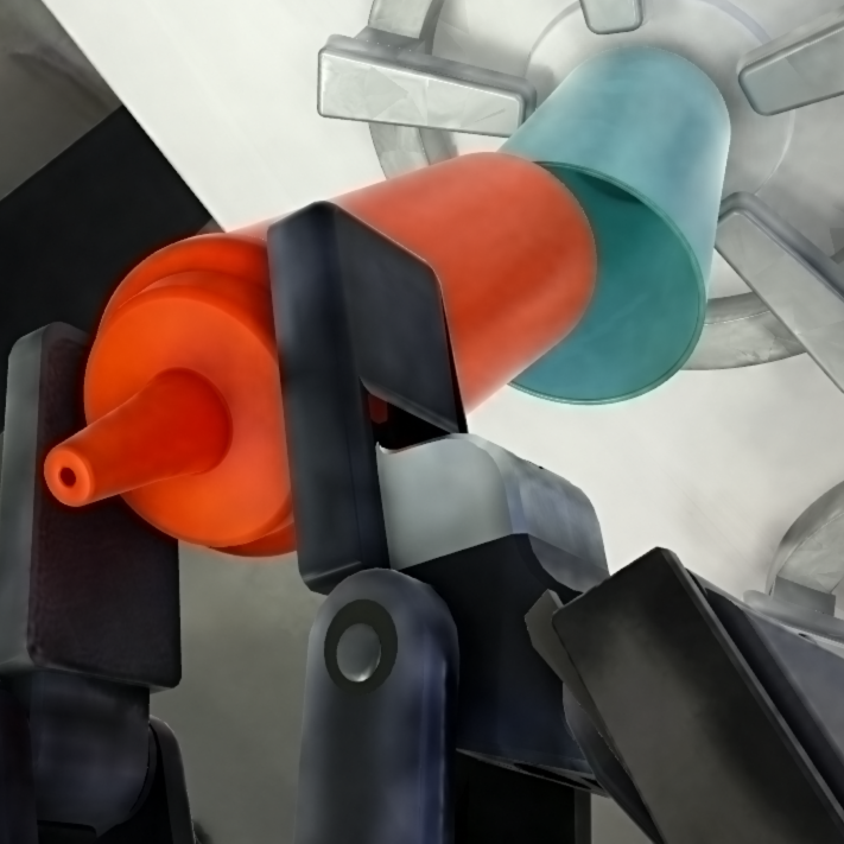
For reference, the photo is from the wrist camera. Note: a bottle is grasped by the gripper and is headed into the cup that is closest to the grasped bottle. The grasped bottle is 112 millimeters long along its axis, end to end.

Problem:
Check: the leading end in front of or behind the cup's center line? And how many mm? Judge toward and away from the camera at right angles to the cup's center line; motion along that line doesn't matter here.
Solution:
5.9 mm in front

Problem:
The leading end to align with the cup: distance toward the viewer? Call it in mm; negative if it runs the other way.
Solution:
-5.9

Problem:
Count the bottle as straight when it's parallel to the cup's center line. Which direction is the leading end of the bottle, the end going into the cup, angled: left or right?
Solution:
right

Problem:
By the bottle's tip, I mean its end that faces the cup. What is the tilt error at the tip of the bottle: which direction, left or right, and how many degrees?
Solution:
Right, 10°

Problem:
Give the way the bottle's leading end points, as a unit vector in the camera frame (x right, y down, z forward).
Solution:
[0.48, -0.16, 0.86]

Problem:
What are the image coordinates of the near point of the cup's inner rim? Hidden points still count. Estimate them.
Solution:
(617, 186)

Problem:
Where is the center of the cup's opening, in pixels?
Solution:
(558, 289)

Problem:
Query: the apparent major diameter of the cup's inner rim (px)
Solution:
276

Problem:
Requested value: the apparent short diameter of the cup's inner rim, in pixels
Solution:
221

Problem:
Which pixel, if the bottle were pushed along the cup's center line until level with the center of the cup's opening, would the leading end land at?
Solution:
(508, 231)

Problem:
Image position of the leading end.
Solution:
(493, 256)

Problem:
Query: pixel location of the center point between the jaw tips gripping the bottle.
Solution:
(218, 301)

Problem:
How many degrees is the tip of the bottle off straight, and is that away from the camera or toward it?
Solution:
17°, away from the camera

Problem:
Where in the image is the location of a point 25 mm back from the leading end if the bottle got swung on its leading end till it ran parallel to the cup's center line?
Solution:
(443, 338)

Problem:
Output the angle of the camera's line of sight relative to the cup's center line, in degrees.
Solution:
35

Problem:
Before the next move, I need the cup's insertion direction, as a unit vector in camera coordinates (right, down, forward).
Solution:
[0.43, -0.48, 0.76]
